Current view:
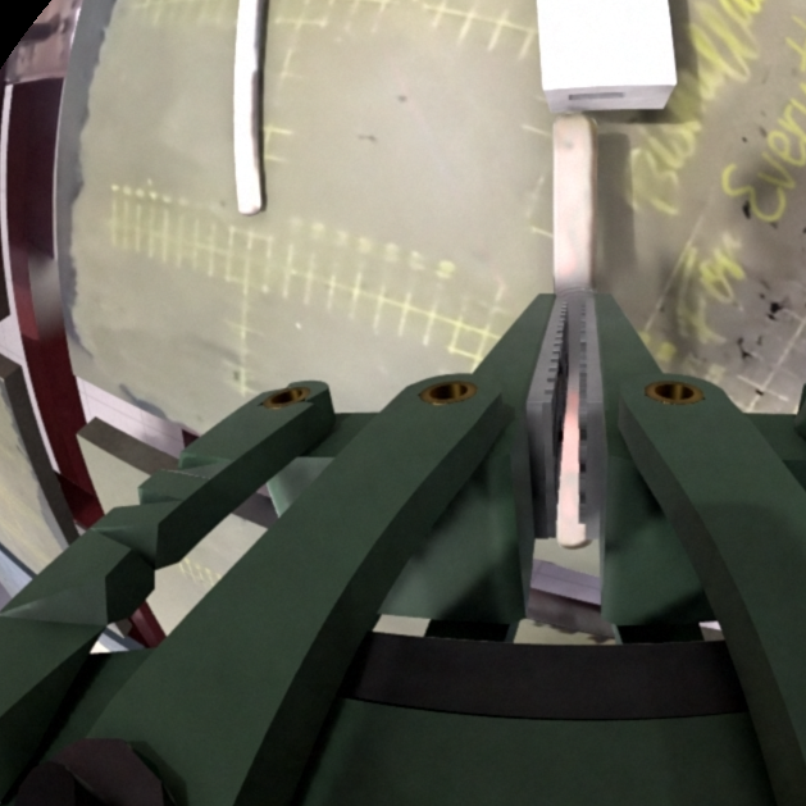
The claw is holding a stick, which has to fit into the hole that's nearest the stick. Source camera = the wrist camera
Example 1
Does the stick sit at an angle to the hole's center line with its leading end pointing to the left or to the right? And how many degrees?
Right, 4°
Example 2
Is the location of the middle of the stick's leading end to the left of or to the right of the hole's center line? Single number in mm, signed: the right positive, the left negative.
-5.5
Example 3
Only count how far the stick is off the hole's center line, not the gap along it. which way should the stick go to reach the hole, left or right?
right
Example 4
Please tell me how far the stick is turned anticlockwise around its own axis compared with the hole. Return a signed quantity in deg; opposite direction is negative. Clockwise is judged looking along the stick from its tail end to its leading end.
-10
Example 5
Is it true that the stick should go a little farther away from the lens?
No
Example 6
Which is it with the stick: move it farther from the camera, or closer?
Move it closer to the camera, 7.6 mm.
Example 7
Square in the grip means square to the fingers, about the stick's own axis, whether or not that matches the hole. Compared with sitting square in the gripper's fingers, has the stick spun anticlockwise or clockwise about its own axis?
Clockwise
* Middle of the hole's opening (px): (597, 95)
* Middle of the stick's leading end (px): (575, 113)
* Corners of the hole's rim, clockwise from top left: (567, 94), (626, 92), (625, 97), (568, 100)
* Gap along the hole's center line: 2.2 mm
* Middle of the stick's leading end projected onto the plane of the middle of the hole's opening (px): (575, 106)
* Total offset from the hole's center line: 9.4 mm
